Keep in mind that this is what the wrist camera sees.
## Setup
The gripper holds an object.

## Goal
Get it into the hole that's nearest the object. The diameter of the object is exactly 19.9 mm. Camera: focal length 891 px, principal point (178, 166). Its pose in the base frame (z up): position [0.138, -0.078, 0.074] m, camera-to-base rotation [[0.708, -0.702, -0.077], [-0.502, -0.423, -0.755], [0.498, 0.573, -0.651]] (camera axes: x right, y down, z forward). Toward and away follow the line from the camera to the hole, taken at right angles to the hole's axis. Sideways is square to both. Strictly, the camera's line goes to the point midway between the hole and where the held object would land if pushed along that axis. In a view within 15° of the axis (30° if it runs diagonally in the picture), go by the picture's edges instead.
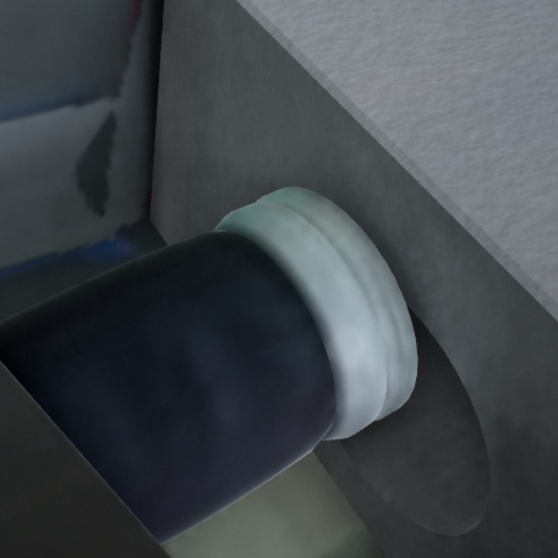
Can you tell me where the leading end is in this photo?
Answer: (334, 297)
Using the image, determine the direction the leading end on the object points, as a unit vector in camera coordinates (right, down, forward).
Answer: [0.84, -0.34, 0.42]
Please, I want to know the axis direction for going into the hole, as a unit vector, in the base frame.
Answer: [0.80, -0.60, 0.00]
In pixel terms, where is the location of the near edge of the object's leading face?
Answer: (392, 259)
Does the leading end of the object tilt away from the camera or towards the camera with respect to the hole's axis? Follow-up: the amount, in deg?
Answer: 1° away
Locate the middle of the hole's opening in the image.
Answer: (383, 400)
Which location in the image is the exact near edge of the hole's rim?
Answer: (457, 373)
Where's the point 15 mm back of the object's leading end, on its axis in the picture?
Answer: (181, 377)
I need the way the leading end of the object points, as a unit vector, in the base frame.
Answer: [0.80, -0.59, -0.05]
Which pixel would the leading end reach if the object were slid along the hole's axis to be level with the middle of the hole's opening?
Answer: (347, 291)
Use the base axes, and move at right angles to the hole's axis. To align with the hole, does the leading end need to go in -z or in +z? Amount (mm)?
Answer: 6.5 mm +z
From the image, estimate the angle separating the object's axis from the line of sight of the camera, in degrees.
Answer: 60
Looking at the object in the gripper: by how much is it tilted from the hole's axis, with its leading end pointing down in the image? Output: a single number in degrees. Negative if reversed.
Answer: -3
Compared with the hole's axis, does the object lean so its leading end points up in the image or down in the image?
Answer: up
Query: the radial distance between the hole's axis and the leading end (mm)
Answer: 9.7
